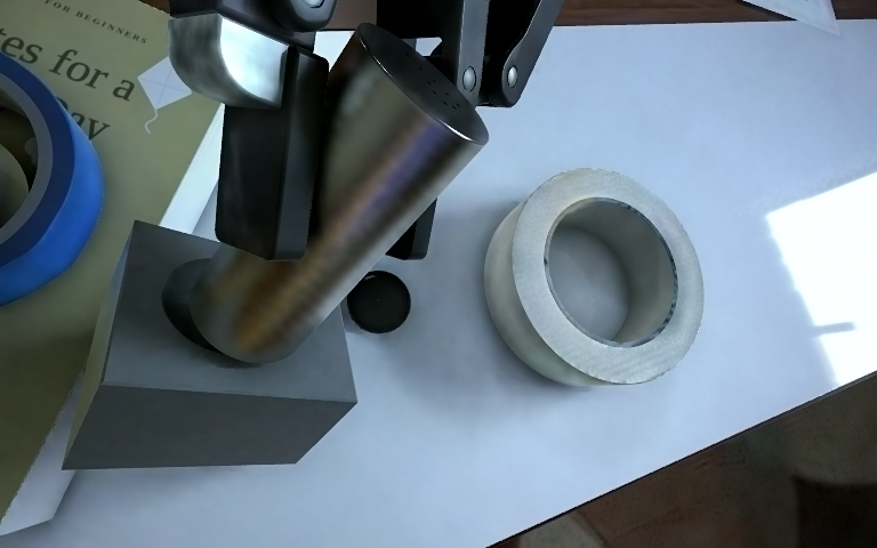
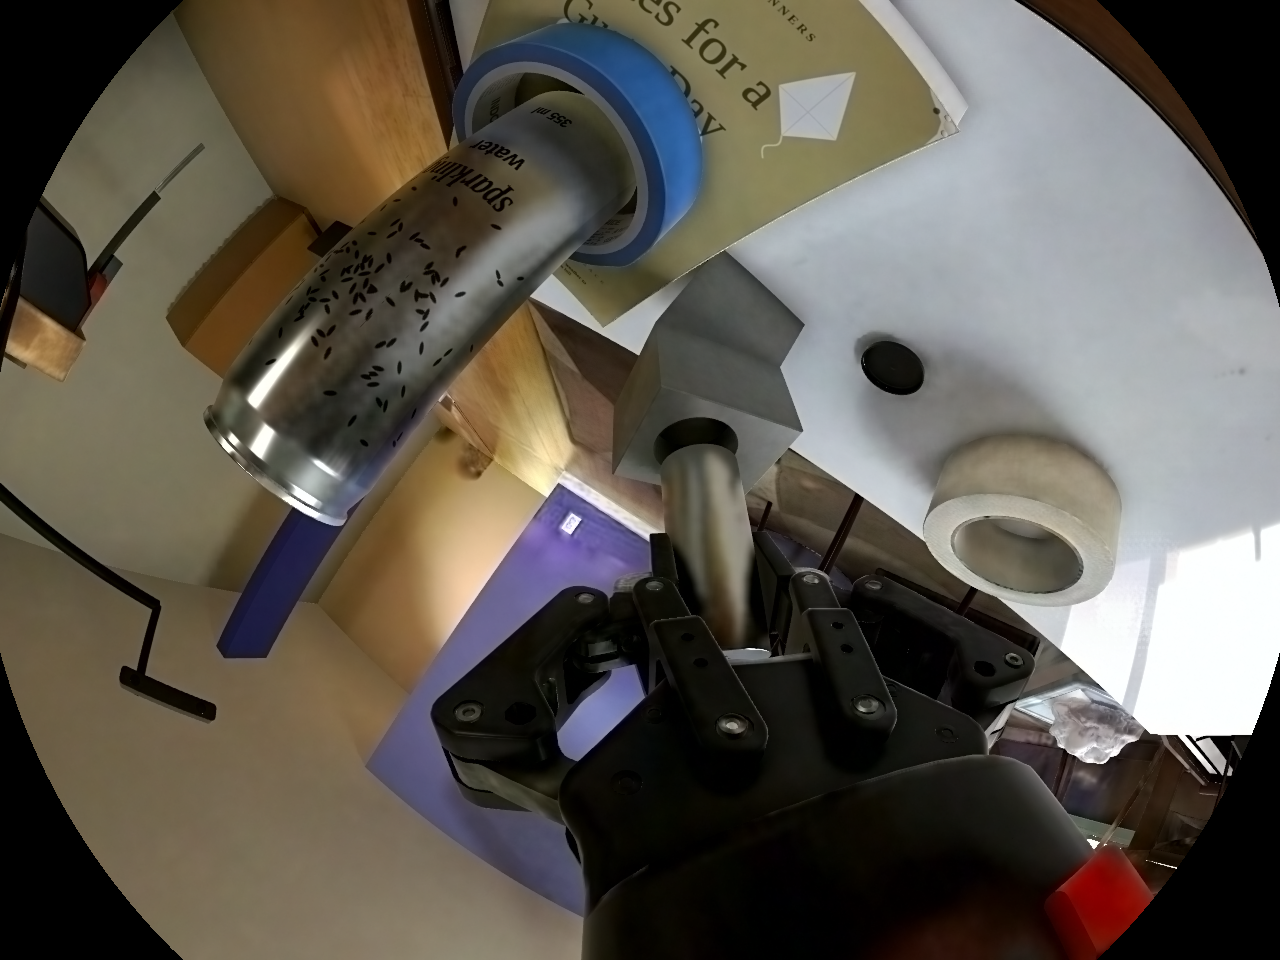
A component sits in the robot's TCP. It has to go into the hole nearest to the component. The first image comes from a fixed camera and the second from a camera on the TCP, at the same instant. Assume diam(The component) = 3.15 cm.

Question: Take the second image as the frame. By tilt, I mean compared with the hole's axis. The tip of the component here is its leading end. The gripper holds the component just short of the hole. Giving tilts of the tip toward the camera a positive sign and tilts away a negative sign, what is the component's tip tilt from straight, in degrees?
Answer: +3°

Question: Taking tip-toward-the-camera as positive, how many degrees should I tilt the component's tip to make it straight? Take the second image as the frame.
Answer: -3 degrees

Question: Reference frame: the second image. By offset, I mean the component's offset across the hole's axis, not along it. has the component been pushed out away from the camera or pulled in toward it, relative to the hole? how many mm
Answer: pushed out away from the camera, 7.2 mm

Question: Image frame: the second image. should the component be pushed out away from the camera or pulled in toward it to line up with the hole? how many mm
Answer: pulled in toward the camera, 7.2 mm

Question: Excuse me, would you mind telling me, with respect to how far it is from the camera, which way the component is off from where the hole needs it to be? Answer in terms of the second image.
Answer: Too far from the camera
